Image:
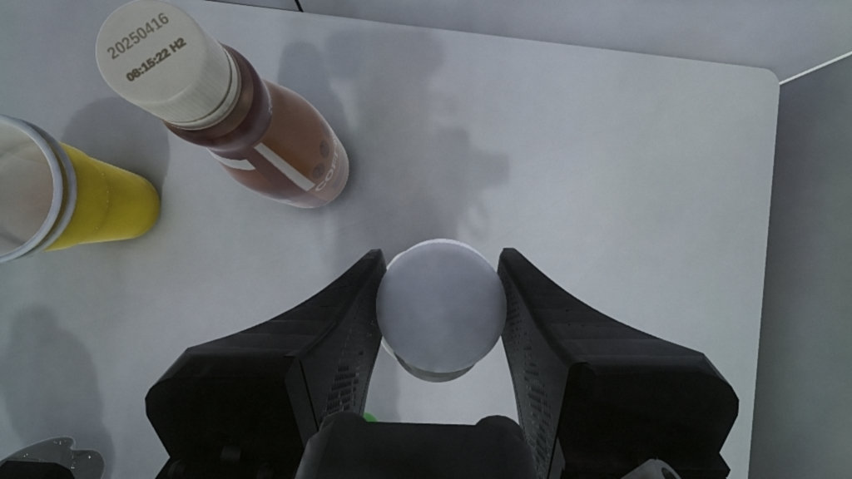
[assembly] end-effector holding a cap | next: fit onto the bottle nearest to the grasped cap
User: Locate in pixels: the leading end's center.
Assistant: [441, 296]

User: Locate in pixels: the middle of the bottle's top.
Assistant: [438, 334]

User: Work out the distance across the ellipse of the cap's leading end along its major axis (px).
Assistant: 116 px

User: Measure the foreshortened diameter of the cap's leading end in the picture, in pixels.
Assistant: 114 px

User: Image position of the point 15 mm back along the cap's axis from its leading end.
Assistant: [440, 306]

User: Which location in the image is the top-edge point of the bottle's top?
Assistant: [438, 286]

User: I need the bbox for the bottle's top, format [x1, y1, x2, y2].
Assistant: [390, 286, 486, 383]

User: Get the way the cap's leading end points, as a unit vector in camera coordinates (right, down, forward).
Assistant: [0.06, -0.04, 1.00]

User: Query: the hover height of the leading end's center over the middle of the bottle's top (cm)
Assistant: 0.41 cm

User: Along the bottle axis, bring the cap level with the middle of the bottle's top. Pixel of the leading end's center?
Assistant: [440, 294]

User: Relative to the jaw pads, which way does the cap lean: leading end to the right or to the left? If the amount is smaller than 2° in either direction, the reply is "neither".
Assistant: neither

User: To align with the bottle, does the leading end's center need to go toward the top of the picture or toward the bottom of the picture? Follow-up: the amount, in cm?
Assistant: down, 1.38 cm

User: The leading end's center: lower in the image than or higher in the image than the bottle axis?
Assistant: higher

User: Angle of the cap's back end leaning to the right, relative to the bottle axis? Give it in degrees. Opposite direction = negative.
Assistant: -6
